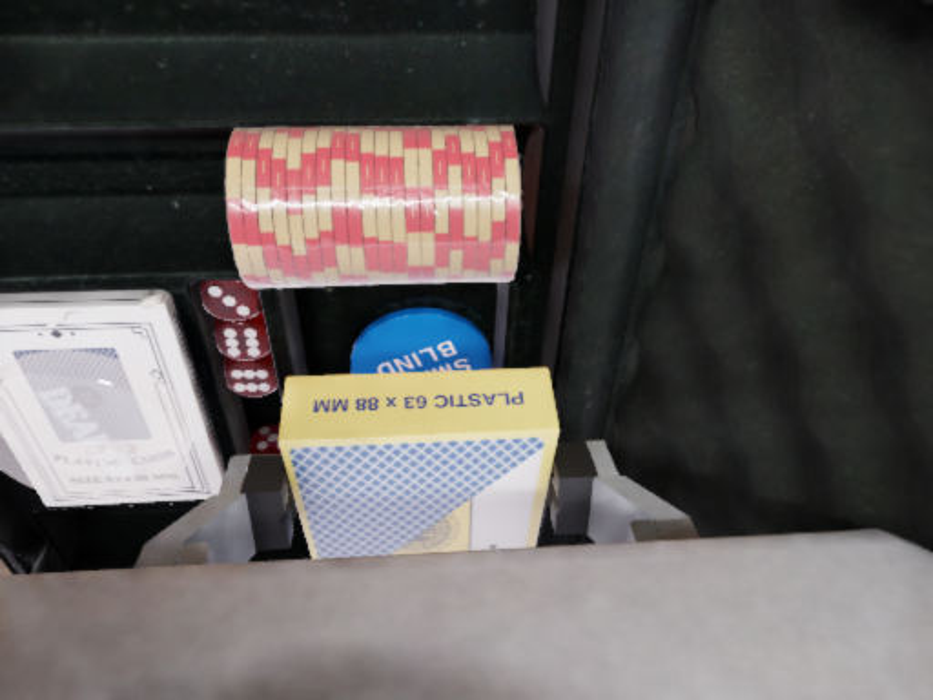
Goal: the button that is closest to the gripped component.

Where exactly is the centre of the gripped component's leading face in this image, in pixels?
(422, 470)

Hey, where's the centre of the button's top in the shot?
(422, 369)

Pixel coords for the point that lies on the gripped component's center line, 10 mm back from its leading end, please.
(423, 500)

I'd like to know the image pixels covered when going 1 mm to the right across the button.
2.9

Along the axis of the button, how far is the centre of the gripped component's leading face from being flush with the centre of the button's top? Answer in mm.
47 mm

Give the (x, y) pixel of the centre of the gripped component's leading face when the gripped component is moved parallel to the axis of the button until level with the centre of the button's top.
(418, 360)

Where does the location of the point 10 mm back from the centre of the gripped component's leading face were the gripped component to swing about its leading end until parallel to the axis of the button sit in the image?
(423, 498)

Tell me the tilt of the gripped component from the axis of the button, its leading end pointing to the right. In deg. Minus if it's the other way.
0

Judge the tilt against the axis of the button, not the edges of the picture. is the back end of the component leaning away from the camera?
yes

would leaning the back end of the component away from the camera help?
no

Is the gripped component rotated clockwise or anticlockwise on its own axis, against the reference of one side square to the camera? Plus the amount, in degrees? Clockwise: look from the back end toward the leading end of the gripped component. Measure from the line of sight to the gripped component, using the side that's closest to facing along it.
0°

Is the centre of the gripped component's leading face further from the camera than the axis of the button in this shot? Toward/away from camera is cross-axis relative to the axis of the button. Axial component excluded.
no
